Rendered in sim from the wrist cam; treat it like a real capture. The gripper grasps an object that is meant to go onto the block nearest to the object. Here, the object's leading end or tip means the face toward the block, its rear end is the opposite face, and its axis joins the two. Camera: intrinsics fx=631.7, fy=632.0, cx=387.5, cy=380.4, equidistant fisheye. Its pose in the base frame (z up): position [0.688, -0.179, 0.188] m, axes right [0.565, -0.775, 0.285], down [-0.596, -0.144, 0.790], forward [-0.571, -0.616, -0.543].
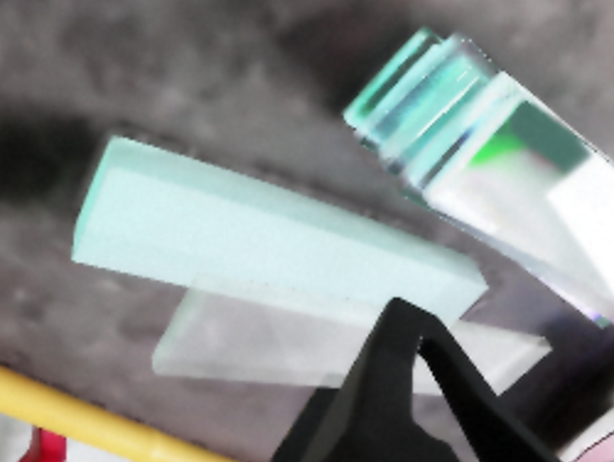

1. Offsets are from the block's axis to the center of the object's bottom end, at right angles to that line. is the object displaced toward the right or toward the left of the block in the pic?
toward the right
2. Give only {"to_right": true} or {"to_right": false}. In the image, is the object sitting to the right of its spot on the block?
{"to_right": true}
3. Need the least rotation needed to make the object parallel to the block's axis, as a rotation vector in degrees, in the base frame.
[-6, 1, 0]
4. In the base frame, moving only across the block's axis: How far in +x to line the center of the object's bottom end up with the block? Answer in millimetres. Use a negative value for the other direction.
-2.5
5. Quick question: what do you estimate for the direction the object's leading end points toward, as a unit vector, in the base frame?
[0.01, 0.10, -0.99]
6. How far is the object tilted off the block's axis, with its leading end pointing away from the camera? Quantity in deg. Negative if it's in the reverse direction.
-5
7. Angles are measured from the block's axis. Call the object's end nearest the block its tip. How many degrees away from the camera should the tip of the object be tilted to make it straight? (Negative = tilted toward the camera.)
5°
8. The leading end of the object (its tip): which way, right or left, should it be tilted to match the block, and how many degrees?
Right, 4°
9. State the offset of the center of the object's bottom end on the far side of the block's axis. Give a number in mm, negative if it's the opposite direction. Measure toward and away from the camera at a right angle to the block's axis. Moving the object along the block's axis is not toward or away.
10.4
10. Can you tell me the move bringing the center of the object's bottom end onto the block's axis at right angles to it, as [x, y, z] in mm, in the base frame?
[-2.5, 17.2, 0.0]
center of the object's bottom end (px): [382, 344]
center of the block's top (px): [304, 272]
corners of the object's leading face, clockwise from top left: [197, 270], [545, 336], [489, 387], [150, 357]
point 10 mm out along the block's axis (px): [311, 298]
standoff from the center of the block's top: 24.2 mm
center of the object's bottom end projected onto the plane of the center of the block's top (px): [359, 280]
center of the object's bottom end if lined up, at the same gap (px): [323, 338]
